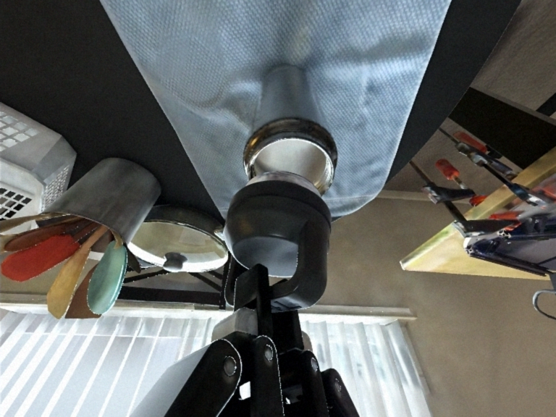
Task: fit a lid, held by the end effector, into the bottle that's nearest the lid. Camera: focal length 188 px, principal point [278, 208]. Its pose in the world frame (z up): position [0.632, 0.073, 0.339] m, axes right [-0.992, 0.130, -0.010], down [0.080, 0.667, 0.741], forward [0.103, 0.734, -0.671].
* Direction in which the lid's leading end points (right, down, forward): [0.12, -0.73, 0.67]
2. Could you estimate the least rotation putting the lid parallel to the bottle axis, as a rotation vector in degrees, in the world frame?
[-1, -6, 0]
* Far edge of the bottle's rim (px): [290, 206]
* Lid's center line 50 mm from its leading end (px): [273, 256]
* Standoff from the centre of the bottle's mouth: 0.0150 m
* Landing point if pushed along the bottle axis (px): [281, 191]
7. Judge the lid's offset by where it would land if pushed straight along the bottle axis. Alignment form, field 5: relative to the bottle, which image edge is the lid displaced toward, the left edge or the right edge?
Left edge
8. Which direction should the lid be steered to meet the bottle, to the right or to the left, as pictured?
It should be steered to the right.
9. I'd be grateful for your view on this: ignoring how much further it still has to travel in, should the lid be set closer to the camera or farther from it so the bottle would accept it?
closer
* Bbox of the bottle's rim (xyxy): [249, 140, 332, 206]
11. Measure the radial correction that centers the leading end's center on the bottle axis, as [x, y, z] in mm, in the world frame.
[-9.2, -13.8, 0.0]
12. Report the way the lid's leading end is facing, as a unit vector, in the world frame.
[-0.11, 0.02, -0.99]
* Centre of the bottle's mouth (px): [290, 178]
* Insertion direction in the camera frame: [0.01, -0.74, 0.67]
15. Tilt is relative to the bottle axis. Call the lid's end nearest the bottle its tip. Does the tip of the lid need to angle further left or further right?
Further left
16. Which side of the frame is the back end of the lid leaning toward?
Left
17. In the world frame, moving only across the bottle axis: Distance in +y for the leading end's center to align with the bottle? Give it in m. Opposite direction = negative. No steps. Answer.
-0.0138
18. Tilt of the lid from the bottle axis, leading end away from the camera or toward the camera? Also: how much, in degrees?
Away, 0.8°
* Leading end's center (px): [281, 203]
